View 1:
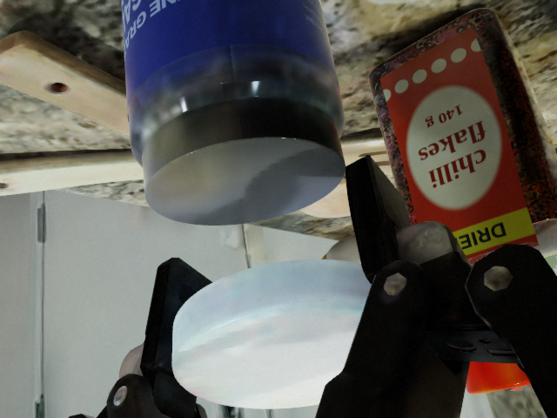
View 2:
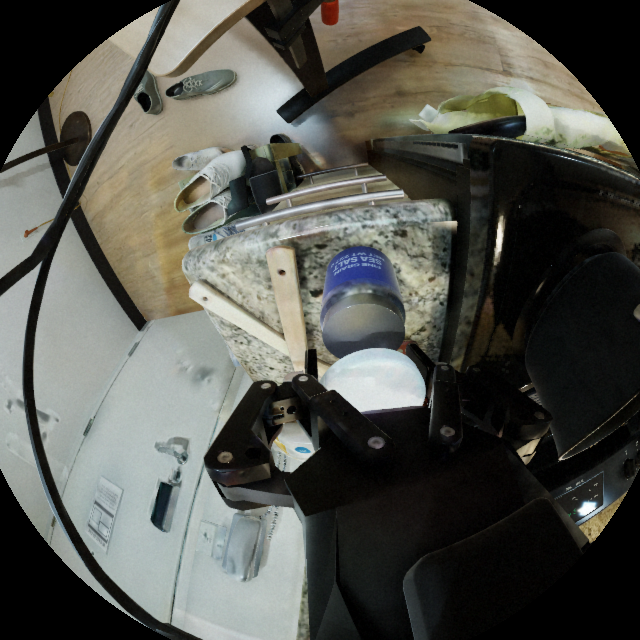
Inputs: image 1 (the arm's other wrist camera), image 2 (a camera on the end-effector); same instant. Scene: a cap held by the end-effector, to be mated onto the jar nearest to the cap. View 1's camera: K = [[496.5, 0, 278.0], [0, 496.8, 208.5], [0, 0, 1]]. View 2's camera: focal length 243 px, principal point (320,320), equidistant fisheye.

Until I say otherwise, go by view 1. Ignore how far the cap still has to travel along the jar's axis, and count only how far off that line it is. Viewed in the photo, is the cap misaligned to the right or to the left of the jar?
Right
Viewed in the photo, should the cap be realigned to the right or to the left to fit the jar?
Left
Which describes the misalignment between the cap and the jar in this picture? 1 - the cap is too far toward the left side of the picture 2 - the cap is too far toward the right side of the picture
2
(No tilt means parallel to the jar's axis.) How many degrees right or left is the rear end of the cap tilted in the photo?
3° left.
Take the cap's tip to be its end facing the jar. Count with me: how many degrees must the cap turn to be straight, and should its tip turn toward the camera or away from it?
19 degrees, toward the camera.
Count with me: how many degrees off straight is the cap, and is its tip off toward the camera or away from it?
19 degrees, away from the camera.
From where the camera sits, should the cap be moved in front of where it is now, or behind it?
in front
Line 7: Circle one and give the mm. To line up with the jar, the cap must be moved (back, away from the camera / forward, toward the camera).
Forward, toward the camera, 6 mm
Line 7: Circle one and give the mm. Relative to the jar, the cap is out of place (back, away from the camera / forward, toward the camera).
Back, away from the camera, 6 mm
